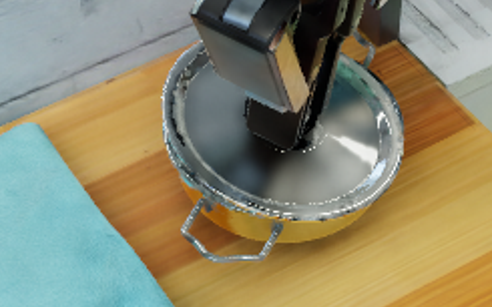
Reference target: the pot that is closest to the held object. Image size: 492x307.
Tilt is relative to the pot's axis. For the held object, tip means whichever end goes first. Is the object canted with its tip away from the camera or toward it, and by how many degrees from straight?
Tip away from the camera, 2°

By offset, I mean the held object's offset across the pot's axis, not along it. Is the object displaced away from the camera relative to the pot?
No

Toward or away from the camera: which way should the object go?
Away from the camera

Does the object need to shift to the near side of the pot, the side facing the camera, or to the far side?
far

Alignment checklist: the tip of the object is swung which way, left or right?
left

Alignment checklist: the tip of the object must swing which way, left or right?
right

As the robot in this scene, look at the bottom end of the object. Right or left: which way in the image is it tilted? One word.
left
